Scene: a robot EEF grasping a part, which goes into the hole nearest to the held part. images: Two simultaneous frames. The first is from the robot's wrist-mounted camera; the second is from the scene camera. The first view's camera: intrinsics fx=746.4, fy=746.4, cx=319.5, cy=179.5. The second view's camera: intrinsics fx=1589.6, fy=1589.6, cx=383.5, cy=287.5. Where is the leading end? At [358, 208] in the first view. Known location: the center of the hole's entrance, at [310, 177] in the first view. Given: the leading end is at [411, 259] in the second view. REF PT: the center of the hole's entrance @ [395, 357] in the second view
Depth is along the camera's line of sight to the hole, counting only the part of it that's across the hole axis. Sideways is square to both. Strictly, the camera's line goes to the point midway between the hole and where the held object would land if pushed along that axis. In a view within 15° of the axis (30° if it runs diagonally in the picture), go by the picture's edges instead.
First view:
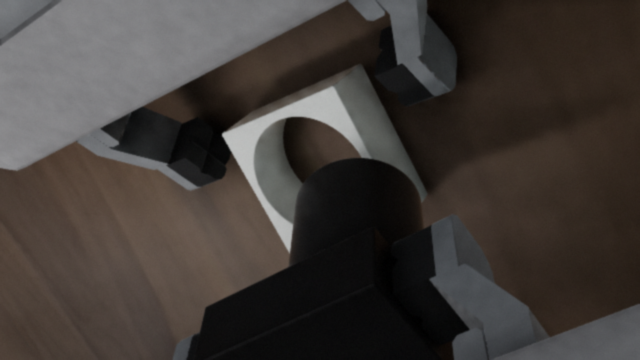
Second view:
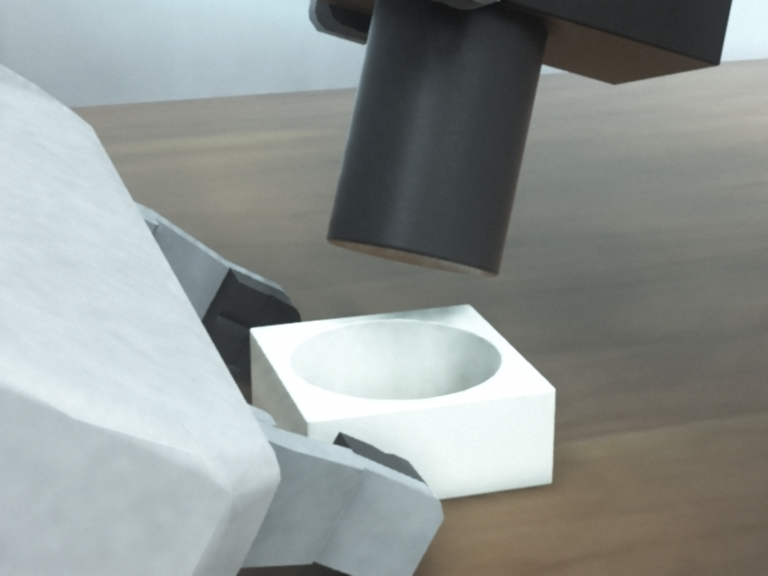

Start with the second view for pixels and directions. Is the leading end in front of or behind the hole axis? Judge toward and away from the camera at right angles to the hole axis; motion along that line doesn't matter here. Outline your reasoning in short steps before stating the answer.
The second view: leading end at [411, 259], hole at [395, 357]
The first view: leading end at [358, 208], hole at [310, 177]
Let g be the gap along the axis, d the offset away from the second view's camera, and s the offset to the right in the second view
s ≈ 3.2 mm
In the second view it looks 19.9 mm out along the axis: 0.93 g + 0.38 d = 19.9
In the first view it looks -3.7 mm out along the axis: 0.64 g - 0.61 d + 0.47 s = -3.7
Solving: g = 12.5 mm, d = 21.7 mm
So: behind
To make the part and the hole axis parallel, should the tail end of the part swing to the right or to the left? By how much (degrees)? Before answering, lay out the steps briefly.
Leading end at [411, 259]
50 mm back along its center line: [461, 20]
If it were straight, that would be at [412, 13]
The difference has a component of 50.4 px to the right
At about 5.03 px/mm, that's 50.4 / 5.03 = 10.0 mm
Its tail end leans asin(10.0 / 50) = 12° that way, so its leading end points to the left
So: 12° left
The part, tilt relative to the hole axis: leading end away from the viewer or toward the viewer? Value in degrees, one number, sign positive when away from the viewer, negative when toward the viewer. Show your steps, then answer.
If it were straight, the part would be seen about 71° from end-on
It's seen about 94° from end-on
Its tail end leans 94 - 71 = 23° away from the viewer, so its leading end points toward the viewer
So: -23
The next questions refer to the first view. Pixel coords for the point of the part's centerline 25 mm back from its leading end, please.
[357, 268]
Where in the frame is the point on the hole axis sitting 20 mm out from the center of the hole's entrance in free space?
[278, 208]
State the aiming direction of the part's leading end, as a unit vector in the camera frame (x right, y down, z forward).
[0.04, -0.59, 0.80]
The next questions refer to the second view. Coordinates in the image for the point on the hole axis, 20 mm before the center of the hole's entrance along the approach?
[395, 259]
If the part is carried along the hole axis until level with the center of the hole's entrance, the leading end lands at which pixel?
[411, 317]
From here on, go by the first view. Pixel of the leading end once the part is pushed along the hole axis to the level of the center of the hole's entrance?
[375, 188]
